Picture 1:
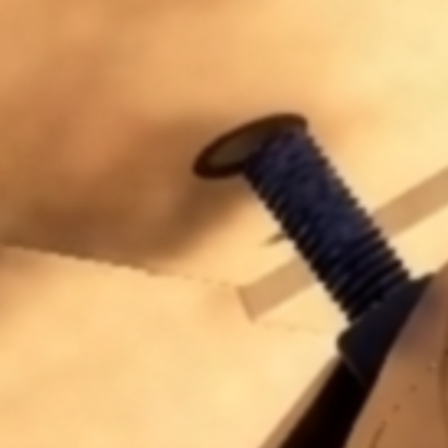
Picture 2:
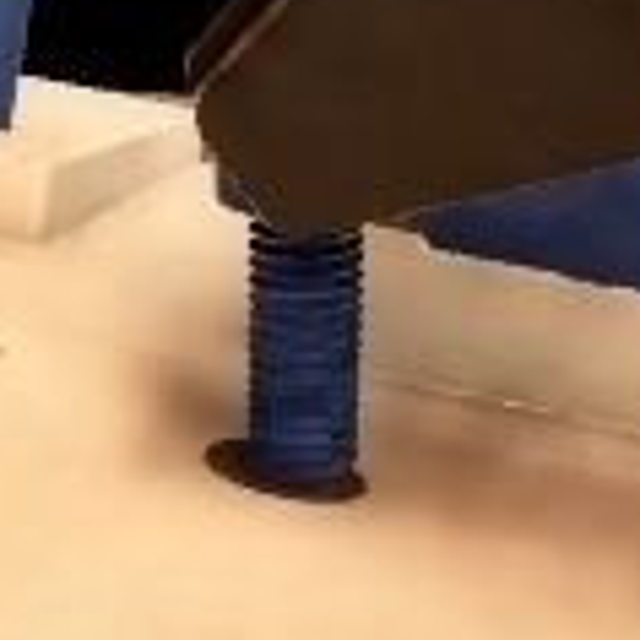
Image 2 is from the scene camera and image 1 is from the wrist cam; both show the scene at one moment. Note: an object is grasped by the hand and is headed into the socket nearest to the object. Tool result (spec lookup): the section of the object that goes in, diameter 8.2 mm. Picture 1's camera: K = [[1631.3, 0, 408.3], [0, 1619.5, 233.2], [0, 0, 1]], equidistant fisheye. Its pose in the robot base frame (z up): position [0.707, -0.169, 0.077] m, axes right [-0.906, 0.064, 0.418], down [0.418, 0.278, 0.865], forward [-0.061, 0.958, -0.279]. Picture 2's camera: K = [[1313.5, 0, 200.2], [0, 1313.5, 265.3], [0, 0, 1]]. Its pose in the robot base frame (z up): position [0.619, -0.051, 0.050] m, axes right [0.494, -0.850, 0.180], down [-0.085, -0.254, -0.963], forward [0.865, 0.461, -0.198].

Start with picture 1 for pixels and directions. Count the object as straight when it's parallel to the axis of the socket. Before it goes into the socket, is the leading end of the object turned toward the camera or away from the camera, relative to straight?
toward
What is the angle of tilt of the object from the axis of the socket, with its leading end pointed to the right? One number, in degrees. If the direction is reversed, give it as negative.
-10
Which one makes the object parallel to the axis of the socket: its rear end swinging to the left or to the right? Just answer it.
Left
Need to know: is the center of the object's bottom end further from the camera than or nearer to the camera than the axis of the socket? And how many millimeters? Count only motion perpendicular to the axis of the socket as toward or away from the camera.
2 mm nearer
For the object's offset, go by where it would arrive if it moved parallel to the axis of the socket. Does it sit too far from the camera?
No.
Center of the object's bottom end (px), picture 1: [272, 148]
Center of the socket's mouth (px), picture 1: [250, 147]
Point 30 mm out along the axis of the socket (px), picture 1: [372, 409]
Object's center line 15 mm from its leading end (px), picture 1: [356, 268]
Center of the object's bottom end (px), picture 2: [301, 460]
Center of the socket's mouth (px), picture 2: [285, 468]
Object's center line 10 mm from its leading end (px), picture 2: [305, 334]
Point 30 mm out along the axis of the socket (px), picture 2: [365, 80]
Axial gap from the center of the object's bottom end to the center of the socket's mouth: 2 mm
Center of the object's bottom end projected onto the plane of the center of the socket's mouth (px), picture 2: [297, 483]
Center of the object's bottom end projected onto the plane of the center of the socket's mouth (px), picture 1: [265, 132]
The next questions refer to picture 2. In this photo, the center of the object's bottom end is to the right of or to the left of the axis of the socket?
Right
